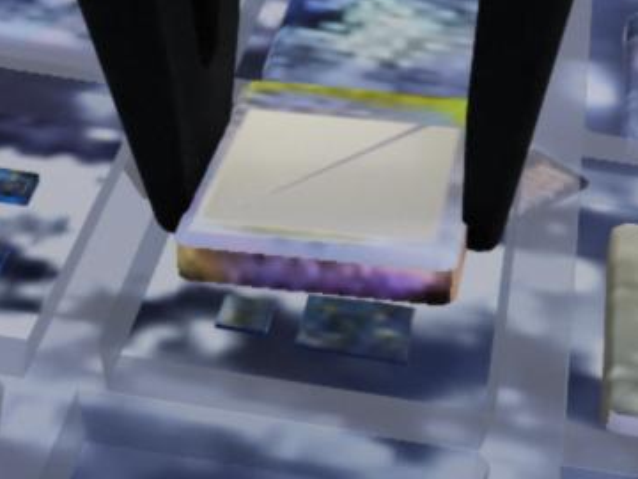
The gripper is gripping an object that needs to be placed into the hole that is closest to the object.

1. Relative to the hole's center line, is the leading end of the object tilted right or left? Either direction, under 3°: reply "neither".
right
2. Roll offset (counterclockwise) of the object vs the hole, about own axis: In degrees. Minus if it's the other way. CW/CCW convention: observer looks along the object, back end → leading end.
-1
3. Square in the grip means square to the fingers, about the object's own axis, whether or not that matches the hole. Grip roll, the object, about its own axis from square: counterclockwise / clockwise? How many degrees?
0°
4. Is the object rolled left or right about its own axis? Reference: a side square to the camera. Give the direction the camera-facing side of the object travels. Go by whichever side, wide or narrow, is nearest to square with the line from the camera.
left
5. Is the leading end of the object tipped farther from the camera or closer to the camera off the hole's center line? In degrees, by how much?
closer, 2°
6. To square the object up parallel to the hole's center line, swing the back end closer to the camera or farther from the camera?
closer
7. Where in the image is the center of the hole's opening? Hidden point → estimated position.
(332, 238)
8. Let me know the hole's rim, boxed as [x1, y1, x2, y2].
[92, 98, 527, 414]
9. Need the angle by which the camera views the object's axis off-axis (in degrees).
59°
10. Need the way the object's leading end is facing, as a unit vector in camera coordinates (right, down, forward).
[-0.02, 0.78, 0.62]
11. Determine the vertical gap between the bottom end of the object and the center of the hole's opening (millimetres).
3.2 mm
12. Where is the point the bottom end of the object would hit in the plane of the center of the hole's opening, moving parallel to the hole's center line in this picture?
(339, 236)
